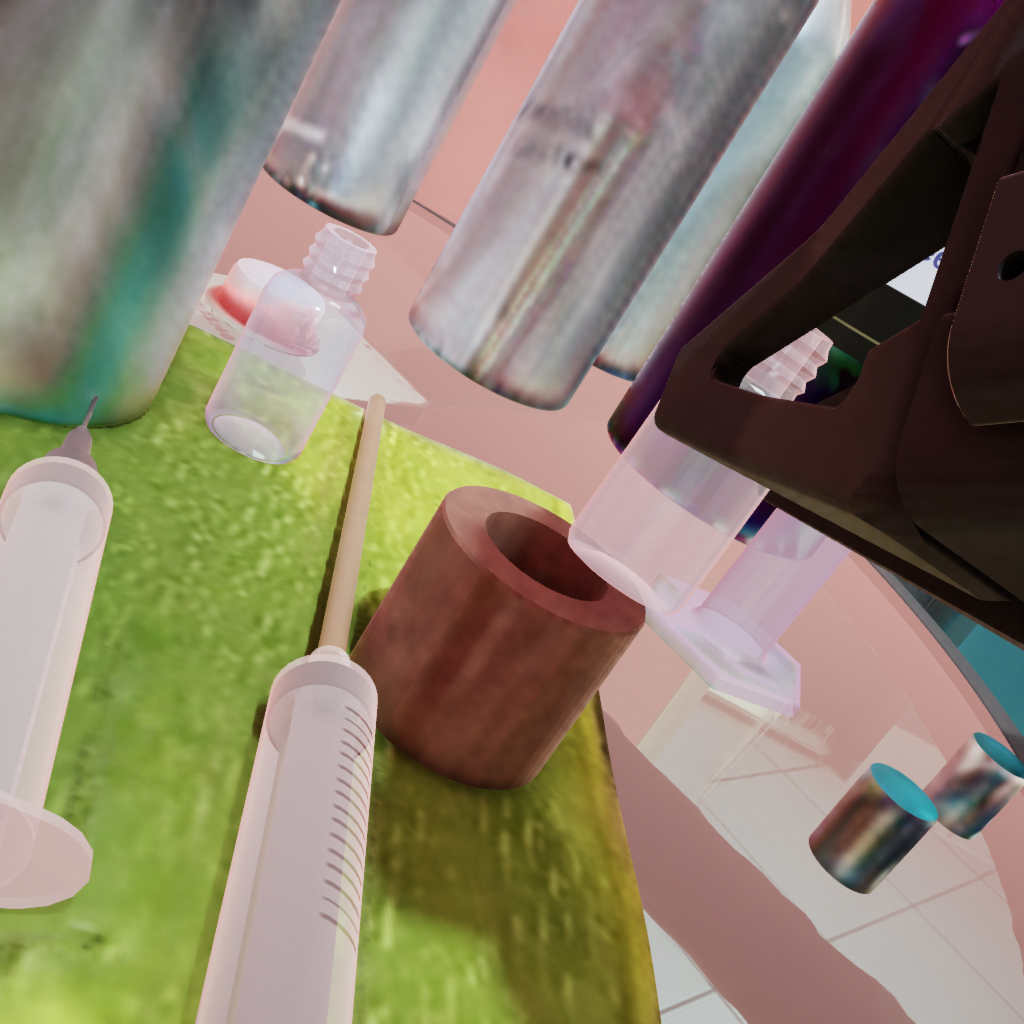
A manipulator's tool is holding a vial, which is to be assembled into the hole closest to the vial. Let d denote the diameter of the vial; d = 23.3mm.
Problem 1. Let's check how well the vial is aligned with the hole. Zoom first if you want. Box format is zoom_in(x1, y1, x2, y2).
zoom_in(440, 130, 1020, 710)
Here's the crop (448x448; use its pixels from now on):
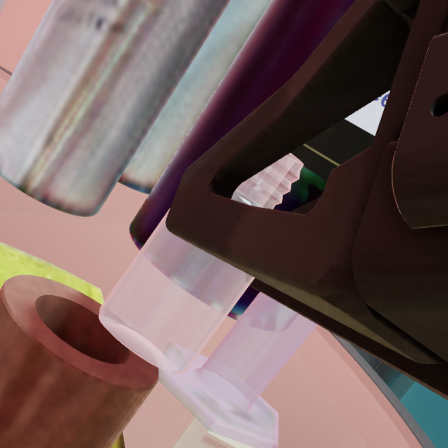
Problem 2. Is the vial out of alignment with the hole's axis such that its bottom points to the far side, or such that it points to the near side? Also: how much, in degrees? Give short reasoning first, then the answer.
If it were straight, the vial would be seen about 69° from end-on
It's seen about 80° from end-on
Its tail end leans 80 - 69 = 11° to the far side, so its bottom points to the near side
=> Near side, 11°
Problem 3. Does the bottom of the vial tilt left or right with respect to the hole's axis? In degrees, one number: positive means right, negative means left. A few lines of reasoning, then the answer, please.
Bottom at x=137, y=346
30 mm back along its center line: x=218, y=234
If it were straight, that would be at x=214, y=235
The difference has a component of 3.8 px right
At about 4.76 px/mm, that's 3.8 / 4.76 = 0.8 mm
Its tail end leans asin(0.8 / 30) = 2° that way, so its bottom points left
=> -2
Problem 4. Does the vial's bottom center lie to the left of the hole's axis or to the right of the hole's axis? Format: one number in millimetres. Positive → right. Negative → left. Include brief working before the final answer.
Bottom at x=137, y=346, hole at x=82, y=328
Gap along the axis ≈ 3.5 mm
Pushed straight in, it lands at x=129, y=358
Its miss has a component of 55.2 px right
Scale that way ≈ 4.51 px/mm
Offset = 55.2 / 4.51 = 12.2 mm
=> +12.2
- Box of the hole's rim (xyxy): [35, 295, 129, 364]
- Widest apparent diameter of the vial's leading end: 102 px
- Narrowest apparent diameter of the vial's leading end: 17 px
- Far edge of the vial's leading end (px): x=140, y=338
